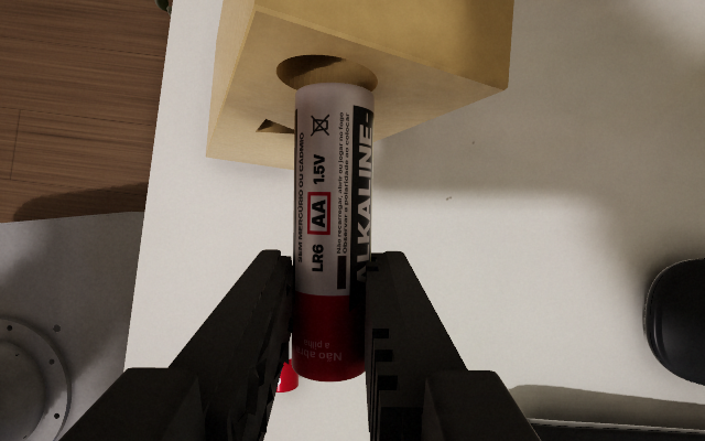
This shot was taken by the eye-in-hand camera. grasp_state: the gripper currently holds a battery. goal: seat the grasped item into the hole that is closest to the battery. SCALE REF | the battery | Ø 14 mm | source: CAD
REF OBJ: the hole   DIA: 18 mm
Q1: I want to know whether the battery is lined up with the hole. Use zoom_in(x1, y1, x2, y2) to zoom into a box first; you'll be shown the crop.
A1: zoom_in(120, 0, 520, 400)
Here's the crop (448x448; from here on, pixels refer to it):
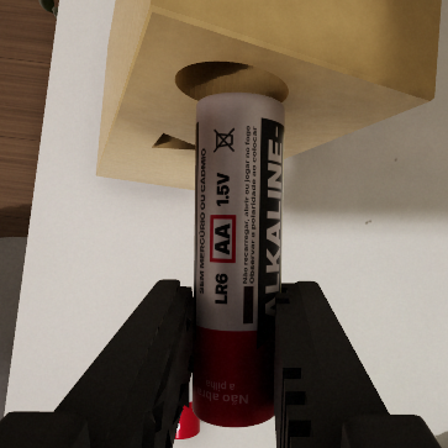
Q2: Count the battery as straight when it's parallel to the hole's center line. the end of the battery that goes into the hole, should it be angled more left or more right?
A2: right
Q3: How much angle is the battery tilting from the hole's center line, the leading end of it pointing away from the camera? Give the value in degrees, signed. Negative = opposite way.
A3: -3
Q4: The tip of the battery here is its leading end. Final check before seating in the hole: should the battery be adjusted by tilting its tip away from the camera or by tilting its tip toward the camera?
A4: It should be adjusted by tilting its tip 3° away from the camera.
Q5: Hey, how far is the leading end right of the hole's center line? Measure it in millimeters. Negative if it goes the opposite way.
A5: 1.5
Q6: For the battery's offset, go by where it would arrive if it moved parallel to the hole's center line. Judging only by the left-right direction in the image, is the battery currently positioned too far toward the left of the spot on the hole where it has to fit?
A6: No
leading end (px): (240, 104)
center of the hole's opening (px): (232, 88)
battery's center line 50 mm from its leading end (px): (235, 415)
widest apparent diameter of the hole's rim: 114 px
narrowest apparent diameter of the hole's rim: 47 px
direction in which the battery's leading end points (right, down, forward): [0.02, -1.00, -0.03]
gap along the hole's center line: 2.4 mm
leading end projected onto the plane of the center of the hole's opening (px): (241, 89)
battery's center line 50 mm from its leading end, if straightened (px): (214, 422)
